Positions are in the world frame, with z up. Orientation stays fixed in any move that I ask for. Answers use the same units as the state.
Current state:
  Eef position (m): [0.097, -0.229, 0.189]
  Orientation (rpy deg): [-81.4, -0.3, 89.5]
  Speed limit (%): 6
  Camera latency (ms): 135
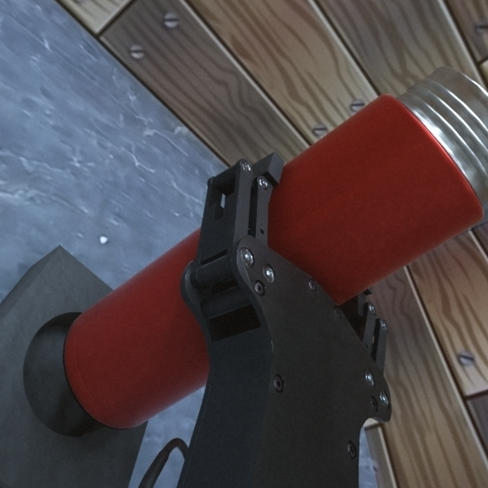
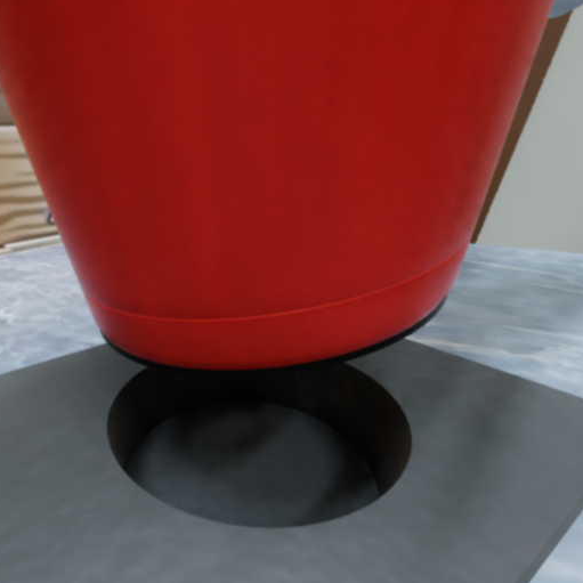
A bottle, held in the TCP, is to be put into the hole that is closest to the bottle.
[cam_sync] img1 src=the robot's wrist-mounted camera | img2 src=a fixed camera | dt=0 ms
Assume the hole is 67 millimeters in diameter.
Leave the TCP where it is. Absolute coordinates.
[0.097, -0.229, 0.189]
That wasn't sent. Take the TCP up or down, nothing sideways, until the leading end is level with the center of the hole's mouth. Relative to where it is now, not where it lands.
[0.000, 0.000, -0.026]
